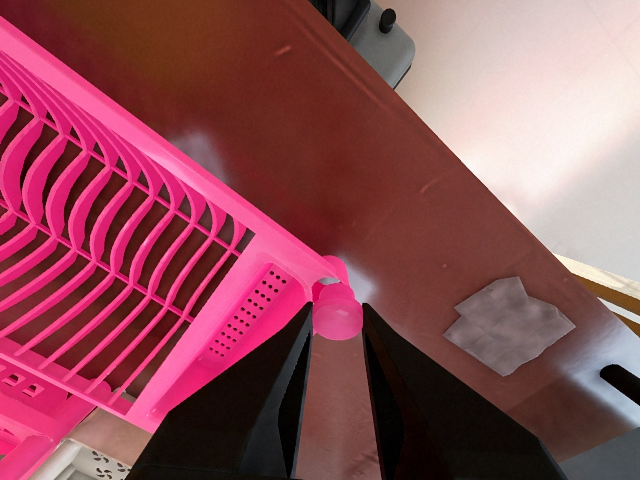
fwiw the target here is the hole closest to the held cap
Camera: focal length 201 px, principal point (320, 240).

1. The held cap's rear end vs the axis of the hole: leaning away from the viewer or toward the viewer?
away
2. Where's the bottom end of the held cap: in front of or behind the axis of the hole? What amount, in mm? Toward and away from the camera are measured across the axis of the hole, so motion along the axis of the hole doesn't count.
0.4 mm behind
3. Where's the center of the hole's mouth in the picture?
(328, 294)
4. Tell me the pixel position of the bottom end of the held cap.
(337, 297)
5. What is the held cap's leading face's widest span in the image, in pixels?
36
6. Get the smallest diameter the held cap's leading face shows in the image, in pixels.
27
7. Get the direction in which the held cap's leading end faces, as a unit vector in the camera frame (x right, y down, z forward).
[0.07, -0.44, 0.89]
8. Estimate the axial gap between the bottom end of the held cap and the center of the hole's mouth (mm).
2.9
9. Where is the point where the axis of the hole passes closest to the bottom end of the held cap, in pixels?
(328, 296)
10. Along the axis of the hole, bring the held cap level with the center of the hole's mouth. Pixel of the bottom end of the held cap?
(336, 294)
